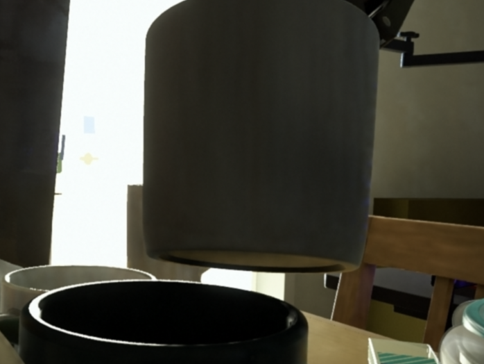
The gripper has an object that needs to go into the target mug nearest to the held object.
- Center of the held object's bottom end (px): (249, 263)
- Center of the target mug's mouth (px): (164, 305)
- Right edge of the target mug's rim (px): (292, 313)
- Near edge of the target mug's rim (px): (150, 343)
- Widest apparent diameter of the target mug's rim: 257 px
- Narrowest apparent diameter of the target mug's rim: 63 px
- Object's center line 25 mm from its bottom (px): (252, 195)
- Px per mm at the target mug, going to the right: 2.9
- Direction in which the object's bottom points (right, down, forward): [-0.08, 0.97, -0.21]
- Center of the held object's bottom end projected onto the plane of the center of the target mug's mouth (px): (248, 301)
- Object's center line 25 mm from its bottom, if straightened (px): (252, 193)
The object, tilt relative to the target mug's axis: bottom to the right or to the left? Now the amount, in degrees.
1 degree left
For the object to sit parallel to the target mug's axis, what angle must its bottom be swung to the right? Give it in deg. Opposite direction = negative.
1
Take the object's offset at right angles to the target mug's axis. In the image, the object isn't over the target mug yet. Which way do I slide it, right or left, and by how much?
Left, 29.2 mm
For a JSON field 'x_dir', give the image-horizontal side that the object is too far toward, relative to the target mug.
right
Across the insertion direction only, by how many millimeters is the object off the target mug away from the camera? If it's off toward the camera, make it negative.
+14.5 mm
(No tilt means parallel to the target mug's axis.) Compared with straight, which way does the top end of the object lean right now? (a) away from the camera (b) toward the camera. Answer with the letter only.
a
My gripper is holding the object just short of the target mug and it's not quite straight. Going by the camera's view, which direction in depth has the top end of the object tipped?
Away from the camera
